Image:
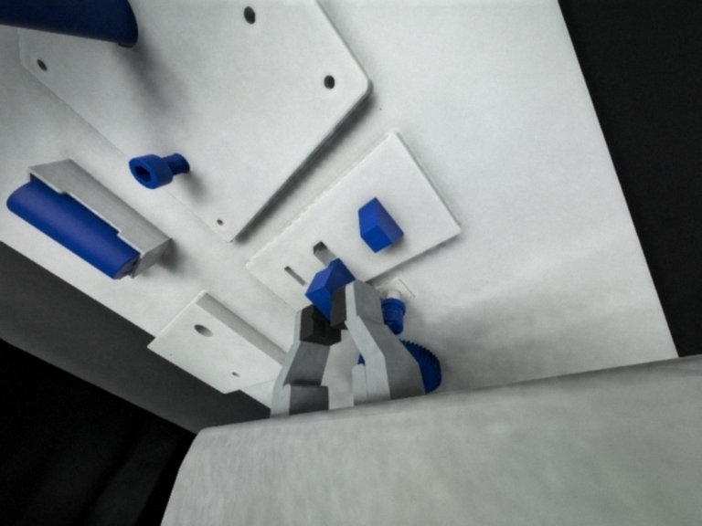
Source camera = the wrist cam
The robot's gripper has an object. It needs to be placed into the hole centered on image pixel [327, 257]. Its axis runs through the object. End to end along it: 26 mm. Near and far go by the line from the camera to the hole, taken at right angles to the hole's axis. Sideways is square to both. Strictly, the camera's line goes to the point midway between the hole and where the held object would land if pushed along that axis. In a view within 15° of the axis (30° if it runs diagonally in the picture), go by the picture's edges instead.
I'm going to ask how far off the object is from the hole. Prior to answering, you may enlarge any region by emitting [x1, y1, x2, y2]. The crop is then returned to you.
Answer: [300, 230, 400, 330]
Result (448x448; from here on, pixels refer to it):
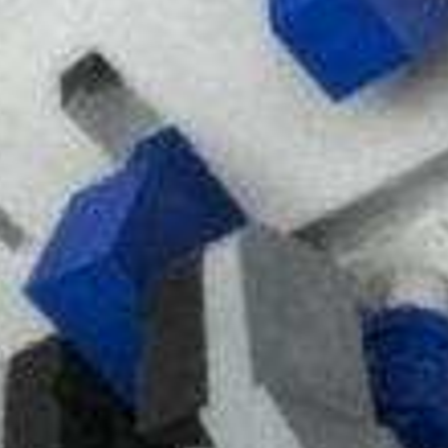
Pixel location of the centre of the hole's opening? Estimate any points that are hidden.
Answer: [124, 125]
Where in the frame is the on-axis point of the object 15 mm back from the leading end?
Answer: [156, 268]
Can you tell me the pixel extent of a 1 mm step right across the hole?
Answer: 8.3
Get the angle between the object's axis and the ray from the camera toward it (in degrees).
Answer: 41°
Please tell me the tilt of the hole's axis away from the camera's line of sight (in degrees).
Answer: 40°
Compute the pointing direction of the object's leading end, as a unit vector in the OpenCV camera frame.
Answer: [0.21, -0.59, 0.78]
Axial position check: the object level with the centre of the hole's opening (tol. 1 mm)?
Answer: yes
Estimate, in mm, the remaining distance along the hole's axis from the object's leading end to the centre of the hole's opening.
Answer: 0 mm
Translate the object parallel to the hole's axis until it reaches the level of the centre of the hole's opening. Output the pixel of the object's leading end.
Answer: [189, 183]
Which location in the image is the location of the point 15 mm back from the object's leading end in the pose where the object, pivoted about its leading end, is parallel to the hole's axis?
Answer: [153, 268]
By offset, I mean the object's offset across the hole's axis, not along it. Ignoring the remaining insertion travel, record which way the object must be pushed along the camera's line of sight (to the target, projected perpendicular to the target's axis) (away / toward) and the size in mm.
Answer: Toward, 4 mm
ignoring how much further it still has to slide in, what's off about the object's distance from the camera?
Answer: it's too far
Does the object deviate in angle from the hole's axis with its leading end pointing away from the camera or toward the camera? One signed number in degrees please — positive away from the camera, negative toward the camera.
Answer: 1
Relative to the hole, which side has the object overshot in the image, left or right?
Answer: Right
